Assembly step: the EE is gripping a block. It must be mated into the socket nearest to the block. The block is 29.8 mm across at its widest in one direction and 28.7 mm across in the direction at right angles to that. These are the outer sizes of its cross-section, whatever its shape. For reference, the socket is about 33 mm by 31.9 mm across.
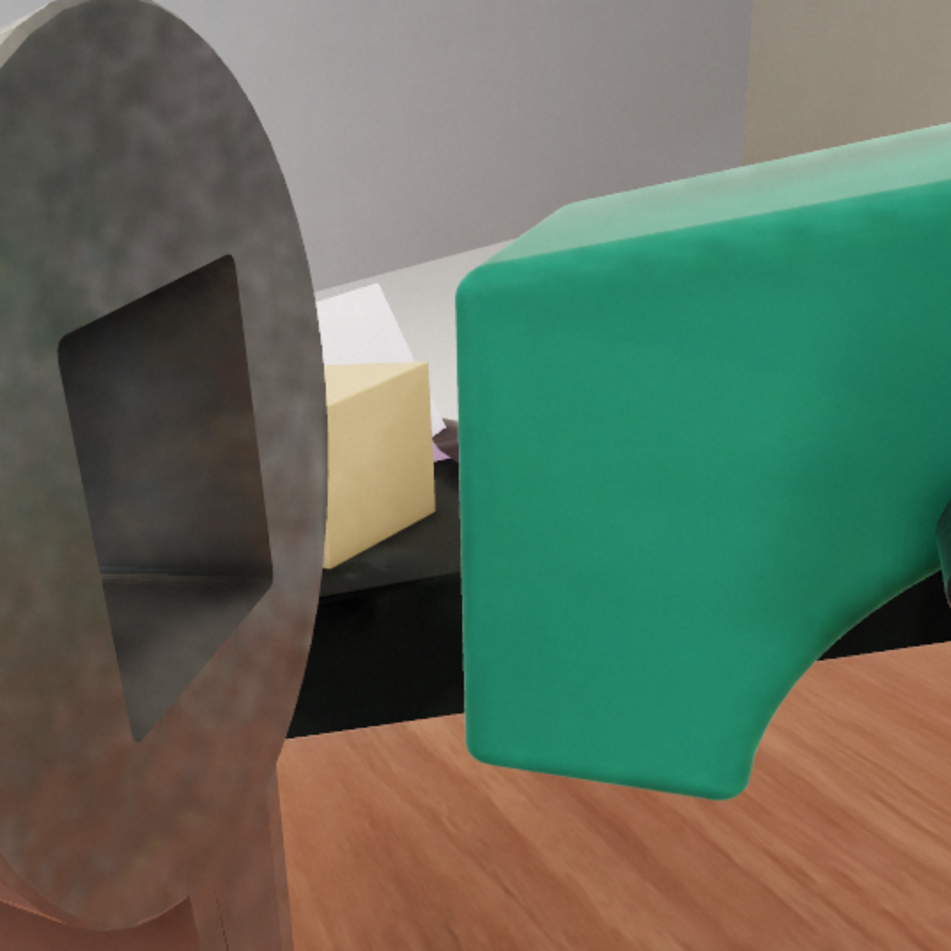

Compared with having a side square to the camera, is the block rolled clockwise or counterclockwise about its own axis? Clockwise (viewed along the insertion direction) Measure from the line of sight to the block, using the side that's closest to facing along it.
Counterclockwise
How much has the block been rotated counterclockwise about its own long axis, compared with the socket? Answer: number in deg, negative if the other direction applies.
-2
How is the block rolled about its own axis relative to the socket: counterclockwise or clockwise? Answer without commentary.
Clockwise
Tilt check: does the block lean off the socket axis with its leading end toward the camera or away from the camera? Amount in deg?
1° away
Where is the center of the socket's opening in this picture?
(186, 486)
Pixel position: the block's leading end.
(508, 468)
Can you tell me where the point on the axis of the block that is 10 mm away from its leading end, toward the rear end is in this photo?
(723, 459)
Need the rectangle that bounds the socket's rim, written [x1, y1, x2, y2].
[53, 250, 274, 749]
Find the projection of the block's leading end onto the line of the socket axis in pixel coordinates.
(509, 470)
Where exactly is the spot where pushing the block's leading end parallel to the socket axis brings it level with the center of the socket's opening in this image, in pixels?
(186, 485)
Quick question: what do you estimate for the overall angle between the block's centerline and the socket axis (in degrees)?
1
